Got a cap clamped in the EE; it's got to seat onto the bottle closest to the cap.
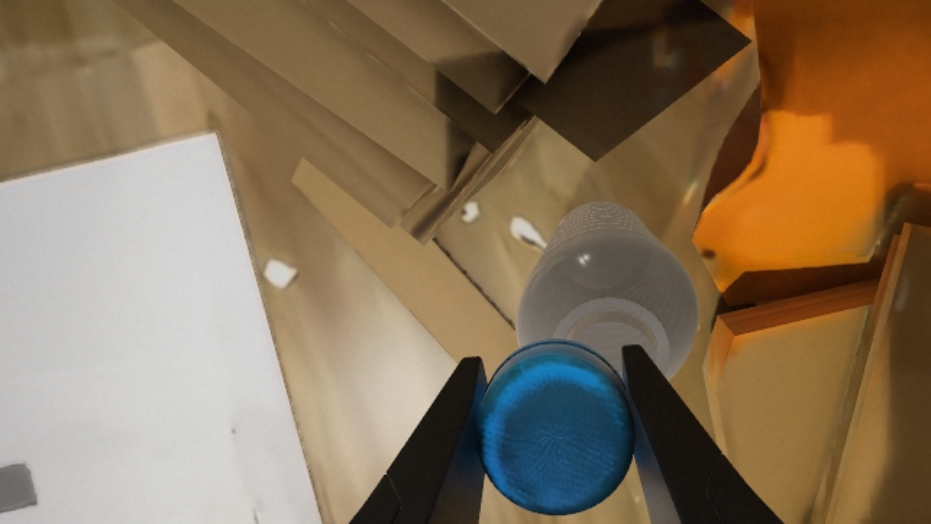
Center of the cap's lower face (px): [556, 412]
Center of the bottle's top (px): [610, 368]
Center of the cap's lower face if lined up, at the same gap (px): [620, 426]
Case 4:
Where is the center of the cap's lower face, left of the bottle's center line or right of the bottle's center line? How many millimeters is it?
Left, 13.6 mm
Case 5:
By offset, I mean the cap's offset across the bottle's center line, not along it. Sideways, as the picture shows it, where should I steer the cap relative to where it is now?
Further right
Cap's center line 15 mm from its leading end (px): [555, 435]
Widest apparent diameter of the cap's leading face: 150 px
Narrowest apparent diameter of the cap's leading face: 145 px
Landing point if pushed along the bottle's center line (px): [558, 358]
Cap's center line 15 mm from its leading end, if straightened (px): [555, 447]
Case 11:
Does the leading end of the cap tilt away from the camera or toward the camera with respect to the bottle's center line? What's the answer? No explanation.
Away
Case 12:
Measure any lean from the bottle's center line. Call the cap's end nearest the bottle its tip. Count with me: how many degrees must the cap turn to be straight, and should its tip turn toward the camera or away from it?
9 degrees, toward the camera.
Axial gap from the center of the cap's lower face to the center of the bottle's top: 32.6 mm
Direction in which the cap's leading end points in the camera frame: [0.07, 0.03, 1.00]
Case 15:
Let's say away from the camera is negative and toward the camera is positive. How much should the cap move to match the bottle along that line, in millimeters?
-3.8 mm
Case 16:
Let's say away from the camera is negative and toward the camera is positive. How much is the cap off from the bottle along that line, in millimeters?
+3.8 mm
